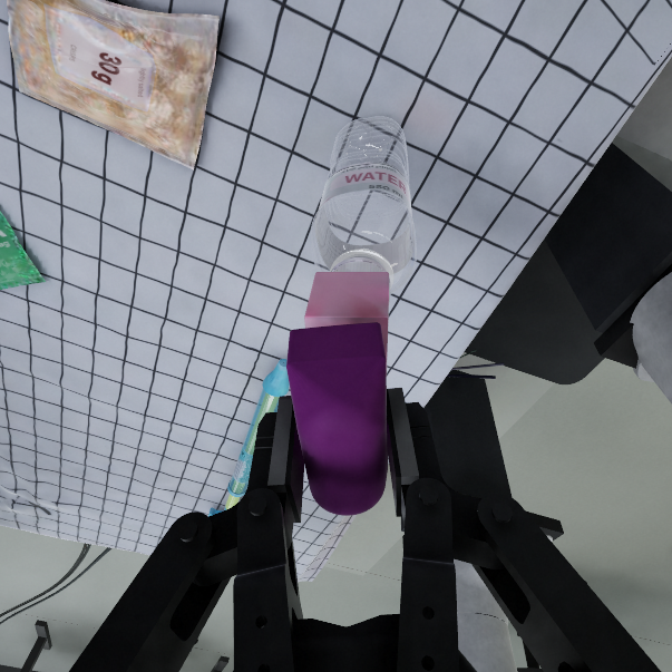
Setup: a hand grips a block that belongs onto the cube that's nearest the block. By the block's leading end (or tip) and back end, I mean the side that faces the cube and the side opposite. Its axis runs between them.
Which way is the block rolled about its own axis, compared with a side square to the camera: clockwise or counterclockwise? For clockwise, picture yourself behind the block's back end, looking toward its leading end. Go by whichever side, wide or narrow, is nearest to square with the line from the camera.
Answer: Counterclockwise
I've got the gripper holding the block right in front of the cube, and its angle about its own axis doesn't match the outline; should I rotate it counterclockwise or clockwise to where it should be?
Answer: Rotate it 2° clockwise.
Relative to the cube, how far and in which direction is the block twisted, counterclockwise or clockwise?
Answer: It's twisted 2° counterclockwise.
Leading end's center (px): (341, 387)
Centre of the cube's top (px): (347, 351)
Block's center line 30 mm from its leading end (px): (343, 454)
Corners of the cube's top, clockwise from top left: (302, 316), (388, 317), (387, 382), (310, 380)
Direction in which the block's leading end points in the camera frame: [-0.02, -0.65, 0.76]
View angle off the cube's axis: 42°
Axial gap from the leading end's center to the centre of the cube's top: 21 mm
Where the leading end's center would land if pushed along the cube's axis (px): (345, 351)
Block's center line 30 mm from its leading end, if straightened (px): (334, 454)
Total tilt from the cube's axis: 6°
